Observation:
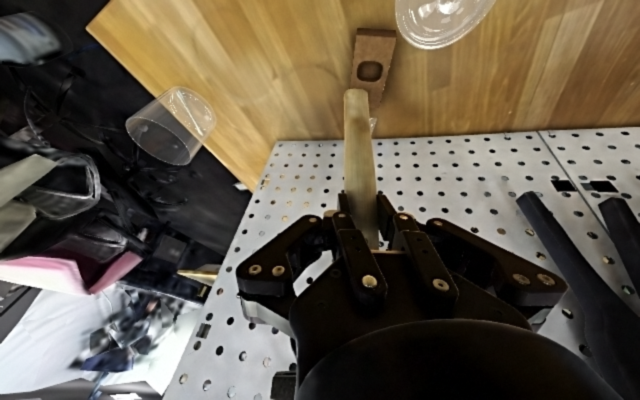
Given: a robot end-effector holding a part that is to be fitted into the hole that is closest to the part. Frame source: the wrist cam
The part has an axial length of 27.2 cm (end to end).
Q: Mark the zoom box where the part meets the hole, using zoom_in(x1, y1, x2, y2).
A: zoom_in(300, 30, 440, 170)
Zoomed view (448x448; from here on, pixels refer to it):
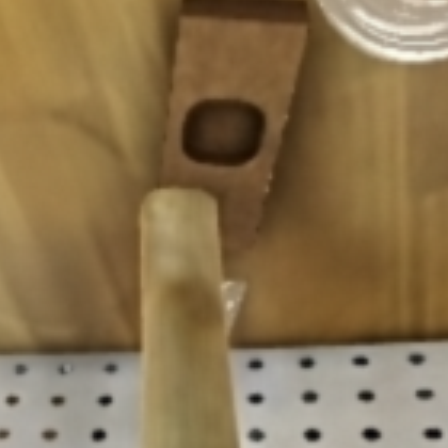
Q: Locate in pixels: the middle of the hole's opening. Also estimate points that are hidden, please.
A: (222, 133)
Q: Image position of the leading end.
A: (177, 211)
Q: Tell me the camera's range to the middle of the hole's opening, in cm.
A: 29.5 cm
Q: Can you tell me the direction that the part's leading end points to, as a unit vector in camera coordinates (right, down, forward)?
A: [0.05, -0.89, 0.46]
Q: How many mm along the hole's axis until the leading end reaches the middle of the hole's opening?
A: Hard to tell from this far: about 21 to 51 mm. A closer look would settle it.
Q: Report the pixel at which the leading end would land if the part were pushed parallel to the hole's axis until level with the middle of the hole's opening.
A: (182, 170)
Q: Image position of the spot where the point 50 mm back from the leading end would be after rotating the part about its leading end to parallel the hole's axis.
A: (167, 288)
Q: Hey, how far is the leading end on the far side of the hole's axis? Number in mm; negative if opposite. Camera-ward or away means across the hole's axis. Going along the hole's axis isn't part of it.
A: 13.2
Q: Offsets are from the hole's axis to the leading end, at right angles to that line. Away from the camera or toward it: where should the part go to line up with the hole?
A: Toward it
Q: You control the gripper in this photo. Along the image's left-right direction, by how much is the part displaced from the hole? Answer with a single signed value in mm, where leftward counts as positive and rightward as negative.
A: +13.8 mm
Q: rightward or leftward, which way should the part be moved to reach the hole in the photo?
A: rightward
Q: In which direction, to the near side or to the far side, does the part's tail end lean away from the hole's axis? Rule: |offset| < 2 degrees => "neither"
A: Far side
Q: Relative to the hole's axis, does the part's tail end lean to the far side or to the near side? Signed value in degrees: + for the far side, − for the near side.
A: 9
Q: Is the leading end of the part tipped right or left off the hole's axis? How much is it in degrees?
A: Left, 6 degrees
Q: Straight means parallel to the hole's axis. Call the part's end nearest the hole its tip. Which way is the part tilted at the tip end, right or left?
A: Left
